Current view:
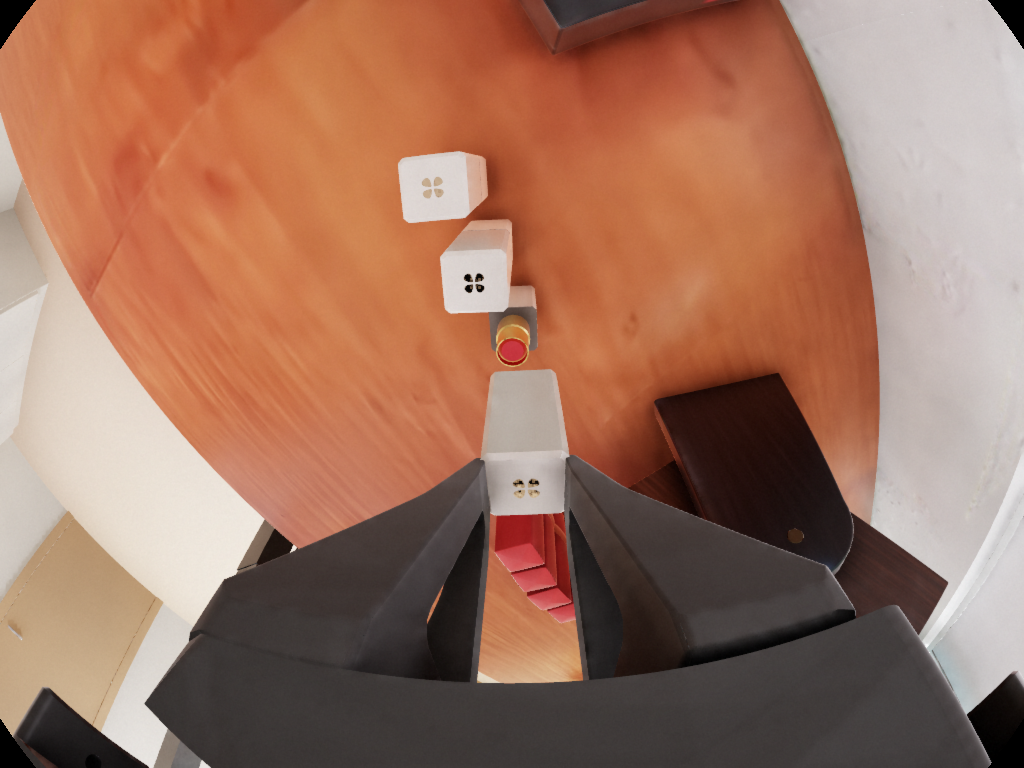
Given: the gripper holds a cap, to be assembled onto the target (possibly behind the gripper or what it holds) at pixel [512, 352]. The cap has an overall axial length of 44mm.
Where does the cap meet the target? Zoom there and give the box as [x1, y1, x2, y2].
[440, 310, 670, 540]
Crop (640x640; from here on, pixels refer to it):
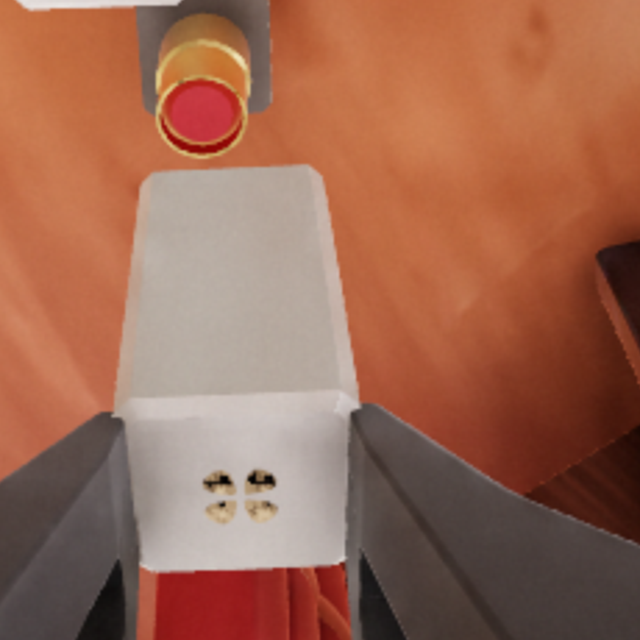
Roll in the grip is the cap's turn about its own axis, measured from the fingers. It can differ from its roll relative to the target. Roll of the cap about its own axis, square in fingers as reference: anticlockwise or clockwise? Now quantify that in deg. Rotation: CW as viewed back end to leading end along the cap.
0 deg
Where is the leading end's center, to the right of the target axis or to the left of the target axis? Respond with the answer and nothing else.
Right
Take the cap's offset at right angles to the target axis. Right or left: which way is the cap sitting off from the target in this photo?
right
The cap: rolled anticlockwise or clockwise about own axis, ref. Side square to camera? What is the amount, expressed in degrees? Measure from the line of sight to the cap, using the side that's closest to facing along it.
Anticlockwise, 1 deg
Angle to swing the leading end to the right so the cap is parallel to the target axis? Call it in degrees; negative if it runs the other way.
0
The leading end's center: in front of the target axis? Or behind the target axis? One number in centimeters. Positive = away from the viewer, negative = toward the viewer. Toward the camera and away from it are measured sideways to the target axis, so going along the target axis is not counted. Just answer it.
+0.2
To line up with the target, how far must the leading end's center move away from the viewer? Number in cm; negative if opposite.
-0.2
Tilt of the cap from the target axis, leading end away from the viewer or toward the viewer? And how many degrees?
Away, 1 deg
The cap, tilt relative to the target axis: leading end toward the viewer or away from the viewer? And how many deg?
Away, 1 deg
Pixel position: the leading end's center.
(234, 247)
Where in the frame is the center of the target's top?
(201, 117)
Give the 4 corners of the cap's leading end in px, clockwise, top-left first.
(139, 172), (322, 164), (323, 316), (153, 324)
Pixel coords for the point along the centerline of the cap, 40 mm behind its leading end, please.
(239, 468)
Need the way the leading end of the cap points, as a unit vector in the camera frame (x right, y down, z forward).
[0.01, -0.48, 0.88]
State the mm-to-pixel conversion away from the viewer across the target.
6.3
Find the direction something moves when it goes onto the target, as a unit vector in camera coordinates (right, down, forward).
[0.02, -0.49, 0.87]
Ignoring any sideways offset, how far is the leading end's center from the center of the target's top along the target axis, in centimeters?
3.2 cm
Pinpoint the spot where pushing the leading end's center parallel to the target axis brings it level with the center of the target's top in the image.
(233, 130)
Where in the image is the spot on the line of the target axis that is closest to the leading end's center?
(196, 232)
